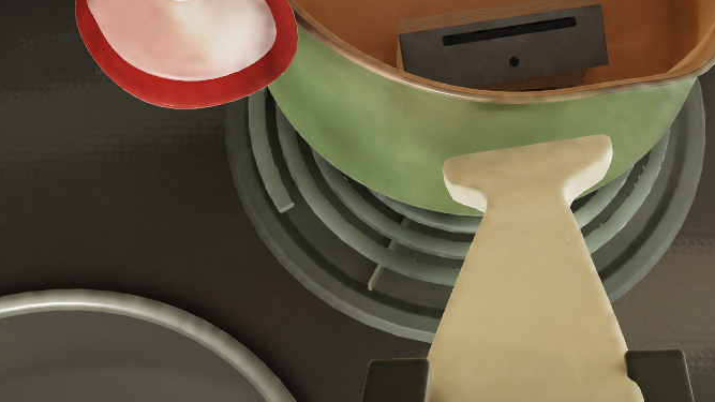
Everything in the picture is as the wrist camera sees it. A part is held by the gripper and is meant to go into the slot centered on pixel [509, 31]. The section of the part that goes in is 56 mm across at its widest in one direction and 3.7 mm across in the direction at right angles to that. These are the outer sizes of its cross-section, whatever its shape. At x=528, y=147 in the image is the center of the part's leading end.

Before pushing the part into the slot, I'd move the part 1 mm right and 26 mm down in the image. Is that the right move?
No. That move goes the wrong way. Swing the part's tail end 6.3° right and 8.9° down in the image, pivoting on its leading end. Move the part 1 mm right and 26 mm up in the image. Then push it straight in.
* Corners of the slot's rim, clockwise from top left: x=441, y=36, x=575, y=16, x=576, y=26, x=443, y=46
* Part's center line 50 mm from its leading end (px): x=527, y=167
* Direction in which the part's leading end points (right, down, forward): [-0.04, -0.01, 1.00]
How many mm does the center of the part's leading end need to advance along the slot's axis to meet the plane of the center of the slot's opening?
Unclear from nearly end-on: about 42 to 91 mm. A look from the side would settle it.
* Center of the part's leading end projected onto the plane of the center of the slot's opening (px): x=507, y=93
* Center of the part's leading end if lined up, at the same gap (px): x=532, y=73
